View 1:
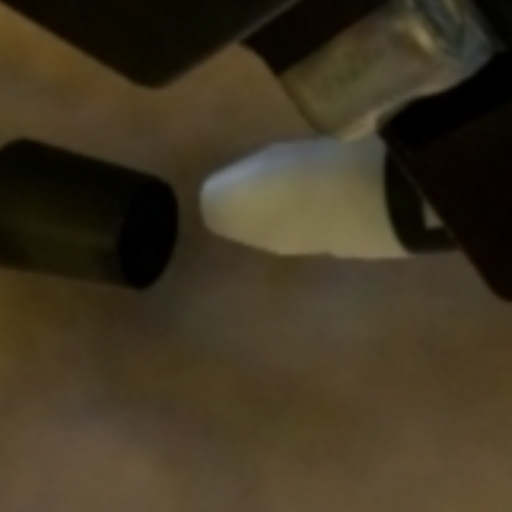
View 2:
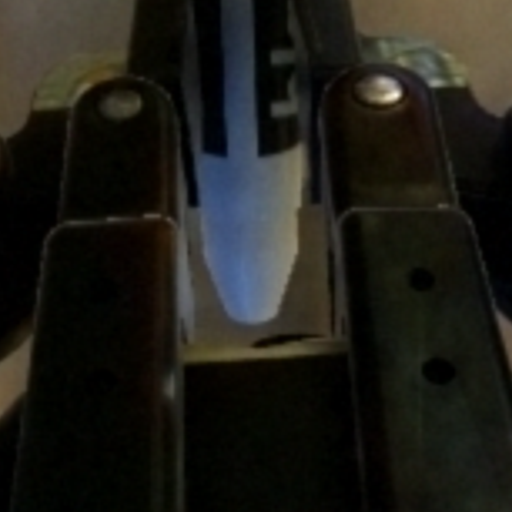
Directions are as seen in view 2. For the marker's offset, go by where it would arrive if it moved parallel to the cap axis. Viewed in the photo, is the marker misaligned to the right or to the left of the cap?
Left

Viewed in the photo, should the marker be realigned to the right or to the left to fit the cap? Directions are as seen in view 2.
Right

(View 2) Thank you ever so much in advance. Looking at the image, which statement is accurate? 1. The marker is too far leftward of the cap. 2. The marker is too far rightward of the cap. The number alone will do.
1

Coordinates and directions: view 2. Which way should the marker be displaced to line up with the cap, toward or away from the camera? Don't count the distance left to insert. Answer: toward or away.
away

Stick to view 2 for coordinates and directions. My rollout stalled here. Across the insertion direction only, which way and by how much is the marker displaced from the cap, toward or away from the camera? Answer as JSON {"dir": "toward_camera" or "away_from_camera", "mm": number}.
{"dir": "toward_camera", "mm": 2.3}

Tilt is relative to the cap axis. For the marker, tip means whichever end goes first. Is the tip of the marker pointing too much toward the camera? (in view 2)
No

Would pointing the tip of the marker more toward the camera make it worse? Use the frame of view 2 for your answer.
No
